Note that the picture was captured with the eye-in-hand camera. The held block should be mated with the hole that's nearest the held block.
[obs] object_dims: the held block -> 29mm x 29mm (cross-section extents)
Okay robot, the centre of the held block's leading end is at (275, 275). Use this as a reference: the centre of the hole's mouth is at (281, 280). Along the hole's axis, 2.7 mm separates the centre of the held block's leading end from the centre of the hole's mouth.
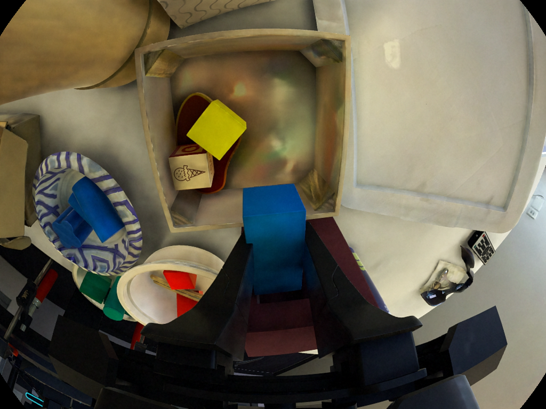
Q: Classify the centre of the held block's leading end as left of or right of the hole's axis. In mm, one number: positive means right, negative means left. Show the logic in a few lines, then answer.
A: Leading end at (275, 275), hole at (281, 280)
Gap along the axis ≈ 2.7 mm
Pushed straight in, it lands at (275, 278)
Its miss has a component of 6.1 px left
Scale that way ≈ 1.51 px/mm
Offset = 6.1 / 1.51 = 4.0 mm
=> -4.0
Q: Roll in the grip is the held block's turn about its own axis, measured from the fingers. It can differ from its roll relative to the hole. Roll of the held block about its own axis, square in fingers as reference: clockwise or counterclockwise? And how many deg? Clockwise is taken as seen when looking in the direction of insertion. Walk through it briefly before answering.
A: Across its leading end, its midline runs from (253, 278) to (297, 273)
Square in the fingers, that would run from (253, 276) to (297, 274)
So it's rolled about 6° counterclockwise
=> Counterclockwise, 6°
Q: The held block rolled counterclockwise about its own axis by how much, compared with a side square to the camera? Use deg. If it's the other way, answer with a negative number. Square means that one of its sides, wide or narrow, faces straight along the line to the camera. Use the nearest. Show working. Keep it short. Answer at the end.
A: Across its leading end, its midline runs from (253, 278) to (297, 273)
Square to the camera, that would run from (253, 276) to (297, 274)
So it's rolled about 5° counterclockwise
=> 5
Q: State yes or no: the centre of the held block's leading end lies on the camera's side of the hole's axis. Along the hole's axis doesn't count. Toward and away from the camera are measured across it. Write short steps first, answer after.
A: Leading end at (275, 275), hole at (281, 280)
Gap along the axis ≈ 2.7 mm
Pushed straight in, it lands at (275, 278)
Its miss has a component of 2.5 px away from the camera
Scale that way ≈ 1.14 px/mm
Offset = 2.5 / 1.14 = 2.2 mm
=> No
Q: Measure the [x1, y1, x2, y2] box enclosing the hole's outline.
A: [255, 260, 312, 303]
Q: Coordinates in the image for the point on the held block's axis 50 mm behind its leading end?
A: (272, 212)
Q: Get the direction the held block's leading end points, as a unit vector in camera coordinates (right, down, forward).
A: [0.04, 0.86, 0.51]
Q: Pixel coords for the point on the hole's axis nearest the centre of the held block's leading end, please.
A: (281, 278)
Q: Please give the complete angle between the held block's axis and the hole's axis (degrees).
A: 0°
